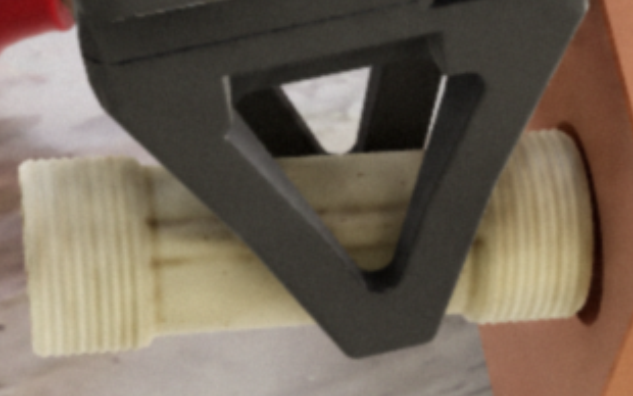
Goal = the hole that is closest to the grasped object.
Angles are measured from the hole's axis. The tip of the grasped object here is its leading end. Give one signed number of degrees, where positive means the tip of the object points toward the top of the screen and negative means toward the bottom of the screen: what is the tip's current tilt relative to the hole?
-3

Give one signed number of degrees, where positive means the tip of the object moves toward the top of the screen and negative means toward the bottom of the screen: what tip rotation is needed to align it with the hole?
3

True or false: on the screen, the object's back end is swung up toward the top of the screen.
True
